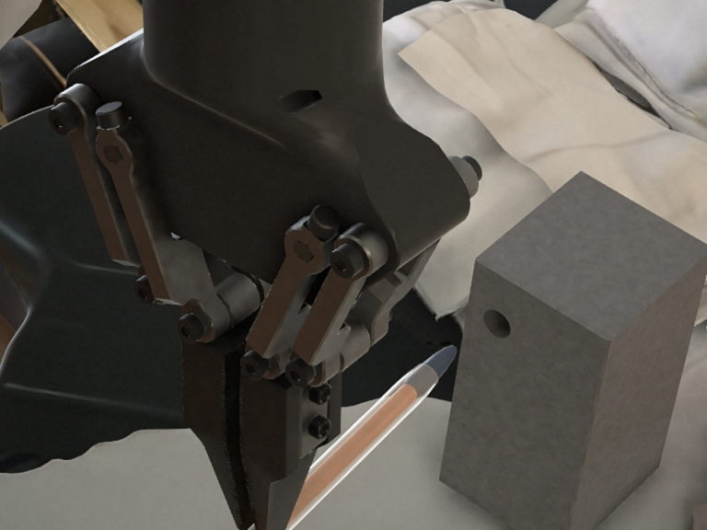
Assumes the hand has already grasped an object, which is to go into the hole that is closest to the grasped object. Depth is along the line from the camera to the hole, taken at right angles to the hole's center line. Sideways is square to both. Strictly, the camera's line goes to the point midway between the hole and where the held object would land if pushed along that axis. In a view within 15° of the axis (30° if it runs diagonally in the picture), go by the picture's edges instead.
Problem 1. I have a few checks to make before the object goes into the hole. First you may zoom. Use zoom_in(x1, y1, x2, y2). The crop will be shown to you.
zoom_in(350, 220, 540, 410)
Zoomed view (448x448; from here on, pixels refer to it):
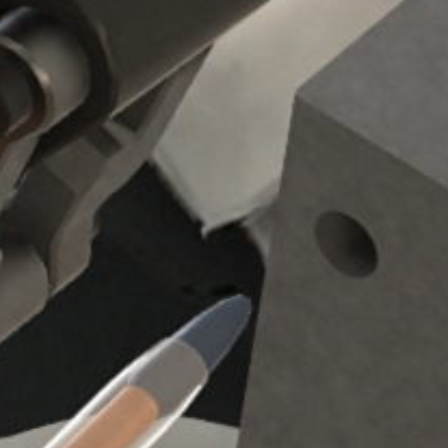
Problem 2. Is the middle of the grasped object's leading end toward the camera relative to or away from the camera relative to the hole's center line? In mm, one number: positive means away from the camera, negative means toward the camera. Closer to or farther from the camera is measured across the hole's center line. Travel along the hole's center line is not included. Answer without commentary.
-2.7
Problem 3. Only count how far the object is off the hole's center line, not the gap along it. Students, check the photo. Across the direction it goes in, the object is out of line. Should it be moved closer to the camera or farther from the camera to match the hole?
Farther
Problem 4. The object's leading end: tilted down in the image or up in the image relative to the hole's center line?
Up
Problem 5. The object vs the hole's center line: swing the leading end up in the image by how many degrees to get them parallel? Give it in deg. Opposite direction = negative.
-3
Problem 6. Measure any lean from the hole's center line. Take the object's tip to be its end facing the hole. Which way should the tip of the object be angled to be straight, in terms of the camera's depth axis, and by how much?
Away from the camera, 4°
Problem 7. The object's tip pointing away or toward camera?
toward
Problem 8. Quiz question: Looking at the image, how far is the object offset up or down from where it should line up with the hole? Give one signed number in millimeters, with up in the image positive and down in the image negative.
+2.4 mm
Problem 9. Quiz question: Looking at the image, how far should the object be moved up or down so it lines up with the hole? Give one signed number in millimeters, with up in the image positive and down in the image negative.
-2.4 mm
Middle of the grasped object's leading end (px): x=247, y=299
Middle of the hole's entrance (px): x=346, y=244
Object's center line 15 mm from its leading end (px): x=161, y=383
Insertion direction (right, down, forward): [0.63, -0.50, 0.60]
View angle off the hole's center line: 52°
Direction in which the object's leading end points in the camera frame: [0.62, -0.57, 0.54]
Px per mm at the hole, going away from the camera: 5.7
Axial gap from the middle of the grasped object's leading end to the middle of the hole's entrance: 17.2 mm
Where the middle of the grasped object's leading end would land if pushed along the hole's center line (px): x=343, y=217
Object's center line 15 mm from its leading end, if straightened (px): x=161, y=373
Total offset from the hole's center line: 3.6 mm
